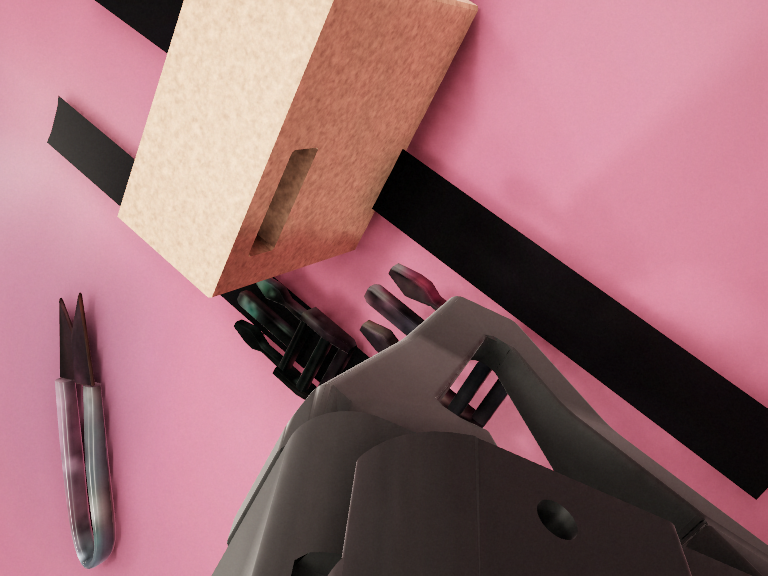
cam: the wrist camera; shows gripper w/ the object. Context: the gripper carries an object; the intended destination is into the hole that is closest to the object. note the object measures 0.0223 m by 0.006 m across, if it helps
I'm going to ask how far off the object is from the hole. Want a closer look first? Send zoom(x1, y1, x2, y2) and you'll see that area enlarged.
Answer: zoom(130, 0, 550, 420)
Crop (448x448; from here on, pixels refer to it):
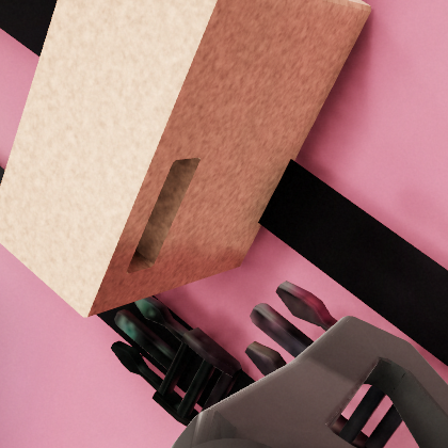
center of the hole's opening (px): (162, 216)
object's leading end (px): (255, 309)
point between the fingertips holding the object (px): (343, 380)
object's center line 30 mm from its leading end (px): (374, 406)
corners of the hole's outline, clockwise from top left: (173, 160), (201, 157), (152, 266), (125, 274)
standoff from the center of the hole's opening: 18.1 mm
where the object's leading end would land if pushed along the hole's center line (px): (190, 257)
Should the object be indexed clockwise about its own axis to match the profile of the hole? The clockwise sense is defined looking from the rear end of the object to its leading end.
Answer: yes
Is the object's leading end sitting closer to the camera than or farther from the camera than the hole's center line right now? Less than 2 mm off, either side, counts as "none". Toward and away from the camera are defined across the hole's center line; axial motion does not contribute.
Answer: farther
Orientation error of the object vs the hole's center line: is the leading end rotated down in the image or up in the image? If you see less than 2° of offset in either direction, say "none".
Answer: none
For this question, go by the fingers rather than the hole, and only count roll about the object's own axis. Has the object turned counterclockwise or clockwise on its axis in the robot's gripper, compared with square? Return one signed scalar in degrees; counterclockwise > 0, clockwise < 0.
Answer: 7
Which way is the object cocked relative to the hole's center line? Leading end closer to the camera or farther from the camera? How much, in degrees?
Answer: closer, 1°
